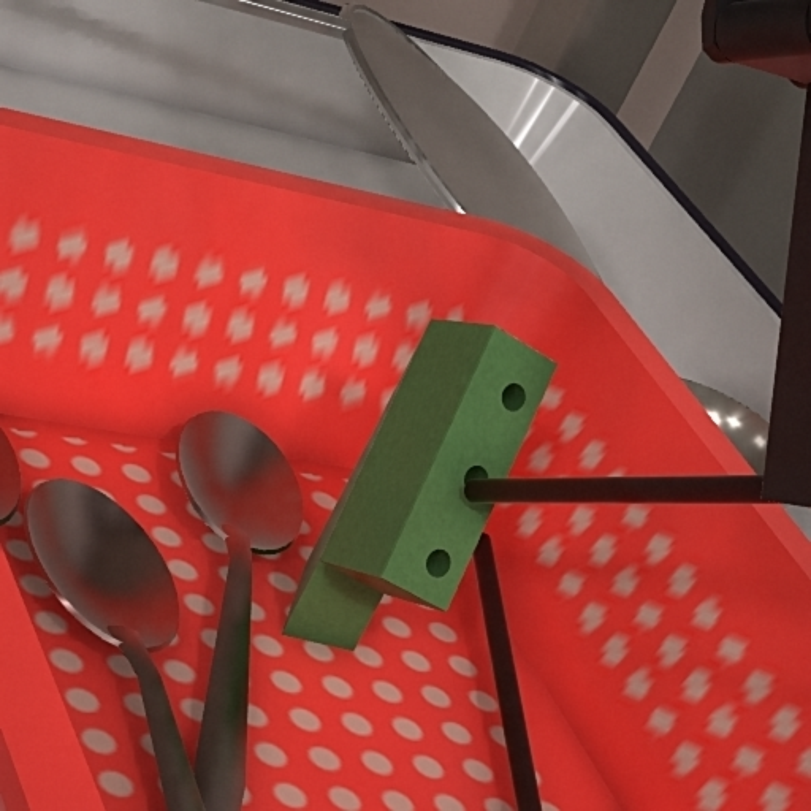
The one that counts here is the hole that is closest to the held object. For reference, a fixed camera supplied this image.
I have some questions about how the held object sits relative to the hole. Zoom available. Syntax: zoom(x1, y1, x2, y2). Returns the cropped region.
zoom(390, 400, 550, 560)
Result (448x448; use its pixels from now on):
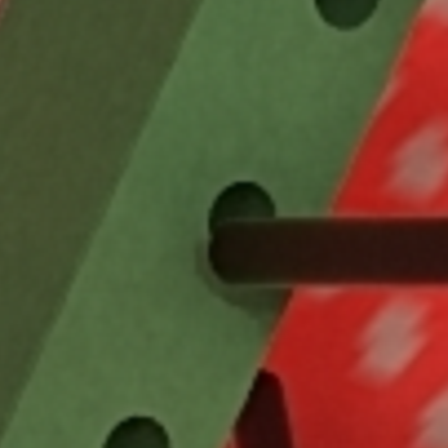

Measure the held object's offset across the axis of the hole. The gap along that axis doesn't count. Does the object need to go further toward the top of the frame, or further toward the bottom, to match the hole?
Further toward the top

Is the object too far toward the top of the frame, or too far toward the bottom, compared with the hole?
Too far toward the bottom

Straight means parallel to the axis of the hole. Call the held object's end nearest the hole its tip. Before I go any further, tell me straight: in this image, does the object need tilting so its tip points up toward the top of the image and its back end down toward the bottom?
Yes

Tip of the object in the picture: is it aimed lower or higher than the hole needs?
lower

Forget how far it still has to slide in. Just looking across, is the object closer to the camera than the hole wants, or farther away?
closer

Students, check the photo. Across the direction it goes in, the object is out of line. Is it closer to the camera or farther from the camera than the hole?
Closer
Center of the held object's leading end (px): [235, 252]
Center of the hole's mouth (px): [242, 221]
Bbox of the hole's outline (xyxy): [208, 181, 276, 261]
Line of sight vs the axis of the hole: 33°
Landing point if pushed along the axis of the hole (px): [216, 248]
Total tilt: 7°
